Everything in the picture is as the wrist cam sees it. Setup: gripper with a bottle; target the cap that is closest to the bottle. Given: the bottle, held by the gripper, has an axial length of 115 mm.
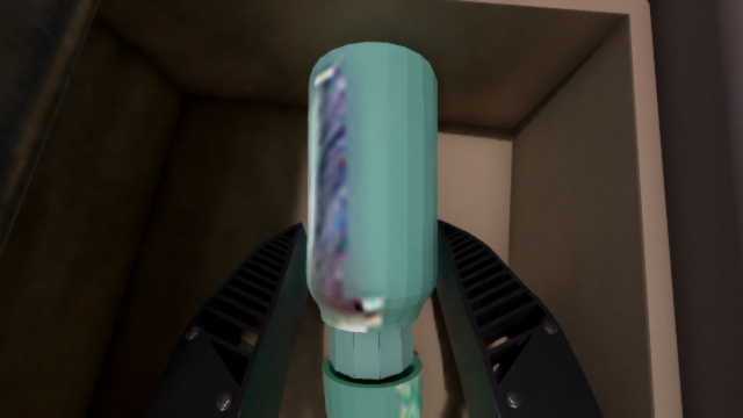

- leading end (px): (371, 353)
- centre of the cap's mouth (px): (372, 361)
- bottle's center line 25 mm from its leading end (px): (370, 291)
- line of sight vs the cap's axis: 68°
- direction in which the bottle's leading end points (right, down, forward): [0.02, 1.00, -0.05]
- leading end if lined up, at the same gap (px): (371, 353)
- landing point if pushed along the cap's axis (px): (371, 361)

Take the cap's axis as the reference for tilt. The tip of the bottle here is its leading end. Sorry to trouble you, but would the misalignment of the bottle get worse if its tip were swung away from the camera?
Yes

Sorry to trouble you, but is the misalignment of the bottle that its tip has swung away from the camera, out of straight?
Yes

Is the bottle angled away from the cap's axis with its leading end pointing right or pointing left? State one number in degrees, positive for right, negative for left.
1
